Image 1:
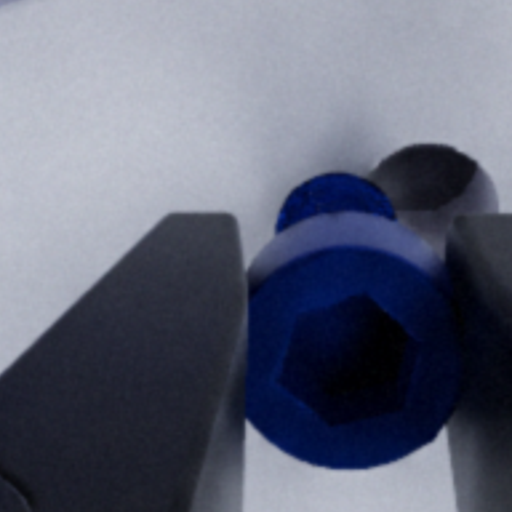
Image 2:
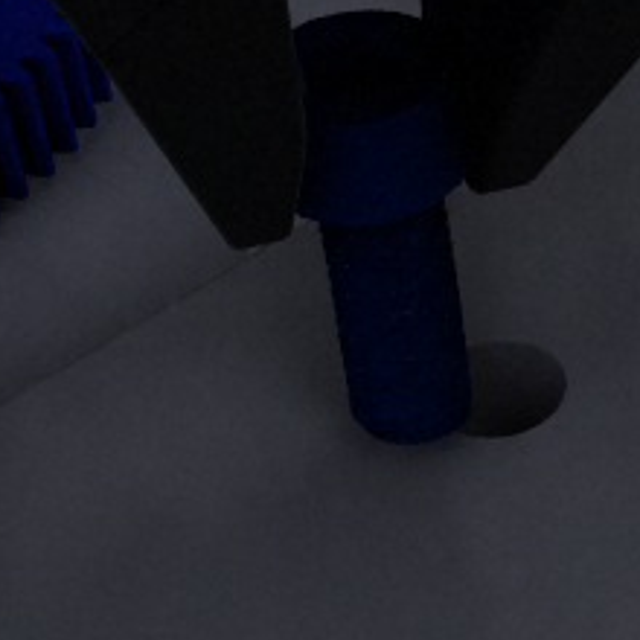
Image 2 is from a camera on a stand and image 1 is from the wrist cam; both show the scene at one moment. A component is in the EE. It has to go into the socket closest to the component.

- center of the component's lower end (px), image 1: (336, 229)
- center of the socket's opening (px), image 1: (428, 210)
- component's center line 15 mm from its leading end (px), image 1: (344, 293)
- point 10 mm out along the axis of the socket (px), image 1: (437, 260)
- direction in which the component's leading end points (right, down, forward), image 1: [0.08, -0.20, 0.98]
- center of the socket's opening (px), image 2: (496, 386)
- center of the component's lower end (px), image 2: (412, 406)
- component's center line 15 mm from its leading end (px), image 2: (383, 231)
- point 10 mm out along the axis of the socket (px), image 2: (481, 278)
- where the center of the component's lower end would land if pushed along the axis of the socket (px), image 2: (414, 421)
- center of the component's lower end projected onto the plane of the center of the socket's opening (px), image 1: (336, 222)

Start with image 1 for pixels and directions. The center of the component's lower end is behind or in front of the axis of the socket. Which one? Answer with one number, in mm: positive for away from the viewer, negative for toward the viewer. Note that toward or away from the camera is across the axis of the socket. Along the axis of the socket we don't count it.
0

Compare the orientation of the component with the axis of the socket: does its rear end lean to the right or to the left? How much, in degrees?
right, 1.3°

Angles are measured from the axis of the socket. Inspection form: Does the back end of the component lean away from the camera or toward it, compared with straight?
The back end leans 3.7° toward the camera.

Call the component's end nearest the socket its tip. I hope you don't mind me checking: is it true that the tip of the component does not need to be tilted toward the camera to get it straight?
No
